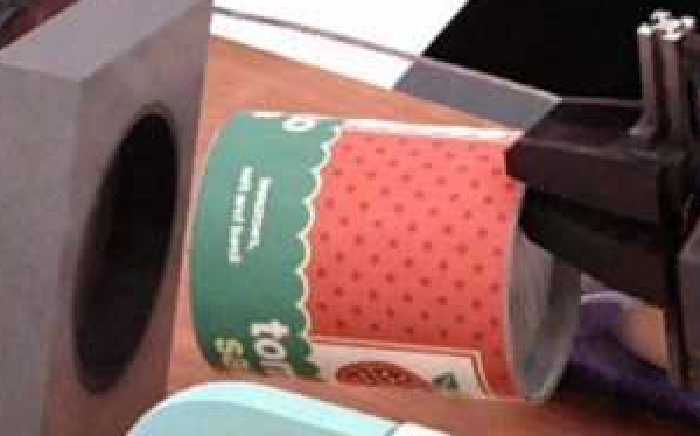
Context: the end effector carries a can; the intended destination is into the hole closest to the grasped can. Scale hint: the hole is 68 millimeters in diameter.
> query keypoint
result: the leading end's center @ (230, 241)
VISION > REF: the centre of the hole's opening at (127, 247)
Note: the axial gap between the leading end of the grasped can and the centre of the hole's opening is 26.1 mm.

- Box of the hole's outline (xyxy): [76, 113, 176, 382]
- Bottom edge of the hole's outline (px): (96, 382)
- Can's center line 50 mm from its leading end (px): (424, 258)
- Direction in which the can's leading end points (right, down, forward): [-0.95, -0.07, 0.31]
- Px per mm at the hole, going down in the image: 4.0
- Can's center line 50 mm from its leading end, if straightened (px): (423, 284)
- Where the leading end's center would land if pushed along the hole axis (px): (132, 219)
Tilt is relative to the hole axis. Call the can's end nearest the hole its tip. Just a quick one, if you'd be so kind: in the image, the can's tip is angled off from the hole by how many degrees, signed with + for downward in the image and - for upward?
+7°
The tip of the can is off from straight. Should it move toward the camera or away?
toward
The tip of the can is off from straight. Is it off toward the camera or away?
away
